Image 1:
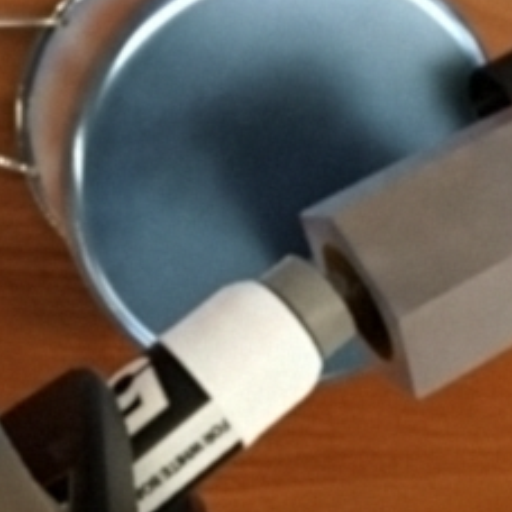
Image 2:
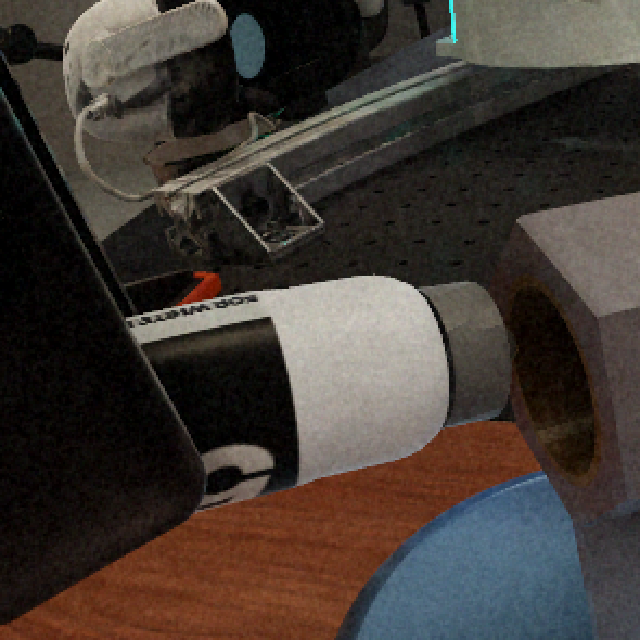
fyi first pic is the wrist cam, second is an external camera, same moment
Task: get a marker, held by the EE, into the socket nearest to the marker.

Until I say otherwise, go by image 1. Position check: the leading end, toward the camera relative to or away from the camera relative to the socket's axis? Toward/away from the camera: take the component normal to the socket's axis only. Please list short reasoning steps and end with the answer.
Image 1: leading end at (343, 277), socket at (357, 303)
Image 2: leading end at (515, 344), socket at (550, 381)
Let g be the gap along the axis, d the offset away from image 1's camera, and s the offset downward in image 1
s ≈ -3.7 mm
In image 1 it looks 0.0 mm out along the axis: 0.97 g + 0.23 d = 0.0
In image 2 it looks -4.3 mm across the axis (down is positive): 1.0 d + 0.04 s = -4.3
Solving: g = 1.0 mm, d = -4.2 mm
Answer: toward
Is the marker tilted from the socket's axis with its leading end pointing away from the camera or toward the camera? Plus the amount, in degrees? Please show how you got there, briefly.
If it were straight, the marker would be seen about 77° from end-on
It's seen about 72° from end-on
Its tail end leans 77 - 72 = 5° toward the camera, so its leading end points away from the camera
Answer: away, 5°
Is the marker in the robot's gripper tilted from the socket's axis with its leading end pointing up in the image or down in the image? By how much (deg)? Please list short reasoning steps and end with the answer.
Leading end at (343, 277)
30 mm back along its center line: (159, 427)
If it were straight, that would be at (136, 393)
The difference has a component of 41.3 px down in the image
At about 8.09 px/mm, that's 41.3 / 8.09 = 5.1 mm
Its tail end leans asin(5.1 / 30) = 10° that way, so its leading end points up in the image
Answer: up, 10°
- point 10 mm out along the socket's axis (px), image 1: (292, 339)
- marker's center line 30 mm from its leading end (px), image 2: (194, 407)
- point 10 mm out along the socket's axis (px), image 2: (445, 412)
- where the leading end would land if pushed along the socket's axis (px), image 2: (524, 341)
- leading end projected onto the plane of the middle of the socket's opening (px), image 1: (349, 274)
